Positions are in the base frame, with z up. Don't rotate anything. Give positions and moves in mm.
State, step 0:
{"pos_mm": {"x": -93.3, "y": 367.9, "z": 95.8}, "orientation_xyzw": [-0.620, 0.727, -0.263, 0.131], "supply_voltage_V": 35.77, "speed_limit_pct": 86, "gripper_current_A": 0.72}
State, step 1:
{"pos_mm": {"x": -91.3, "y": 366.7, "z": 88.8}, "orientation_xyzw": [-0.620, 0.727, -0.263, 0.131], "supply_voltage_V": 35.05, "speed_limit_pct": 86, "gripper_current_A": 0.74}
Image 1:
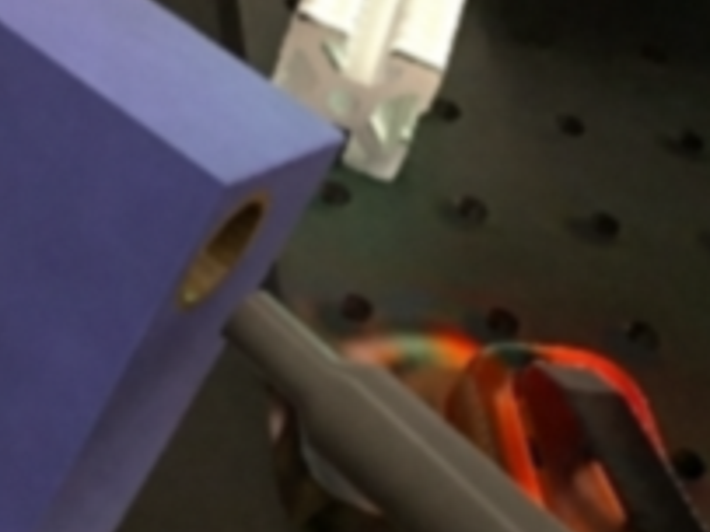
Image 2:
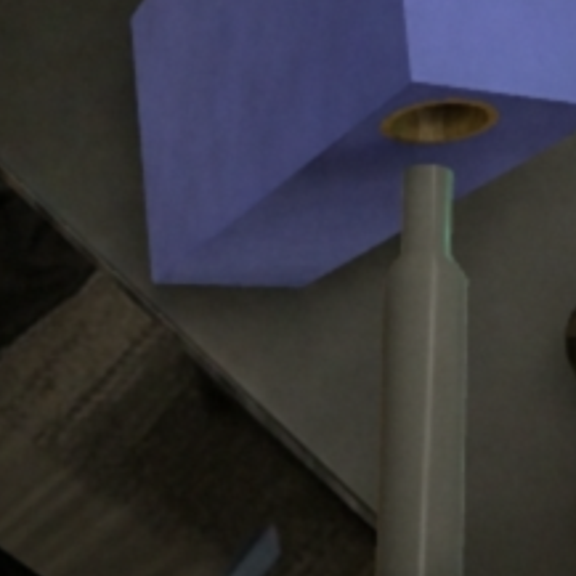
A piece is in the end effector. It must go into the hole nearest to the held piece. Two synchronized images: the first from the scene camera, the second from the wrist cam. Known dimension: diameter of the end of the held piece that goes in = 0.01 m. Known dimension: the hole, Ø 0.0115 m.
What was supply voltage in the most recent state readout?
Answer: 35.05 V
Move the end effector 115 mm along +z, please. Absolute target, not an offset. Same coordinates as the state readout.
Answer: {"x": -91.3, "y": 366.7, "z": 203.8}
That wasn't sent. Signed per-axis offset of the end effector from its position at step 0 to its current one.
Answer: {"x": 2.0, "y": -1.2, "z": -7.0}
